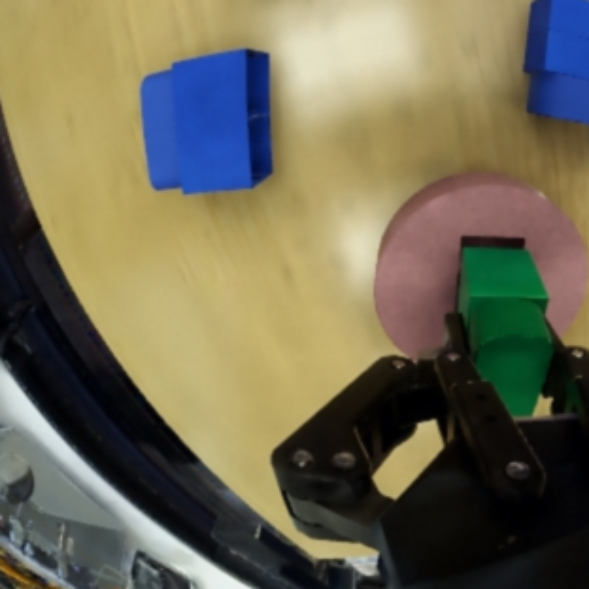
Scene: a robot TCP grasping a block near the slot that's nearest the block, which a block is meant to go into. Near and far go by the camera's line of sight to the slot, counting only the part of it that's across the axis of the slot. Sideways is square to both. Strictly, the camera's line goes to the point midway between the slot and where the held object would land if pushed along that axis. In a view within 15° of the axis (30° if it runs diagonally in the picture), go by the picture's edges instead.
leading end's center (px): (489, 303)
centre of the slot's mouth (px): (486, 294)
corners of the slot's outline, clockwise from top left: (460, 235), (525, 237), (506, 342), (451, 344)
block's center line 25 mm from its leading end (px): (495, 336)
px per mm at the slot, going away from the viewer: 1.6
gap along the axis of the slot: 5.8 mm
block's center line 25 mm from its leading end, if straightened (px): (500, 332)
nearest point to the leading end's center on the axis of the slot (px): (488, 300)
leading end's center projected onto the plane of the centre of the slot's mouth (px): (487, 297)

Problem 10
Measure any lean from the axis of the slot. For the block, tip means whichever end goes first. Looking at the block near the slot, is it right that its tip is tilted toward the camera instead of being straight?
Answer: Yes

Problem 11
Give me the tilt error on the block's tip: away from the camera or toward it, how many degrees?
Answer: Toward the camera, 3°

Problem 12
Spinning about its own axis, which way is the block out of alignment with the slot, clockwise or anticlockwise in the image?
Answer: It's out anticlockwise.

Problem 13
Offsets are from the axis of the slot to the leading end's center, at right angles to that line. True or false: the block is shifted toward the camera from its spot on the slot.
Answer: False

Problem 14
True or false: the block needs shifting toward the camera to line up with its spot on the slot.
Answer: True

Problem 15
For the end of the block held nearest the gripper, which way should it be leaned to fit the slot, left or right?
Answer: right

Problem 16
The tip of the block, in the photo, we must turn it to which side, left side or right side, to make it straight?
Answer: left

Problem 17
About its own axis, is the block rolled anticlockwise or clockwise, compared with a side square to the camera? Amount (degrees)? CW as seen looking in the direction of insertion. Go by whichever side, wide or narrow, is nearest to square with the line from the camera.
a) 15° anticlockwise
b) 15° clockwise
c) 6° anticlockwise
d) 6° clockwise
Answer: b
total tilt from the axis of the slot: 6°
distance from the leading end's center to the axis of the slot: 1.9 mm
